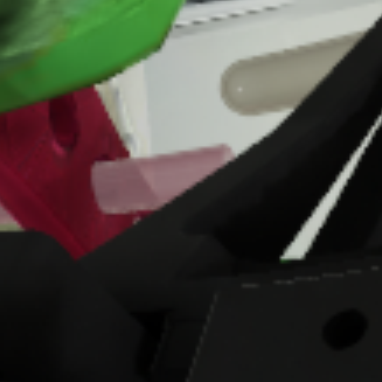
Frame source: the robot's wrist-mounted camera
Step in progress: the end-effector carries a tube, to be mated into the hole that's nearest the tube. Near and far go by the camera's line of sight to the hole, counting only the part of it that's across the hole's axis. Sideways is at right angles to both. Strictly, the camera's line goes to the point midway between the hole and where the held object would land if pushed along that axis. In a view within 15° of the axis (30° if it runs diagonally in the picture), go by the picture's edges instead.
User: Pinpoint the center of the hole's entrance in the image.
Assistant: [64, 115]
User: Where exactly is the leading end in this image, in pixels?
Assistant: [225, 92]
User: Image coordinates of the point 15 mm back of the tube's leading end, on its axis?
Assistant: [292, 78]
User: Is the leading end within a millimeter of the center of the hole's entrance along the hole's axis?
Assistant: No
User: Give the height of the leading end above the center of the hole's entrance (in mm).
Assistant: 31
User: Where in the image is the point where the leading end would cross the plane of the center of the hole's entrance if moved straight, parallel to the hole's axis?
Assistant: [74, 115]
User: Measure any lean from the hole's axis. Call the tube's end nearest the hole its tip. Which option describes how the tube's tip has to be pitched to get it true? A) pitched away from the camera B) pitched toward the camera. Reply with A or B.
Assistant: B
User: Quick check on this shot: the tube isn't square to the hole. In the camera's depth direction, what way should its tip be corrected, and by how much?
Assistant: Toward the camera, 19.3°
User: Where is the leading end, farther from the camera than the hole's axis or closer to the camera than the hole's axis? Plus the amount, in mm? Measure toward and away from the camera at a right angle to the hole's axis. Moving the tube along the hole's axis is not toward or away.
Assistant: 5 mm farther
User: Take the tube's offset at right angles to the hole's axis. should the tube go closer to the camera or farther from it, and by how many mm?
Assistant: closer to the camera, 5 mm
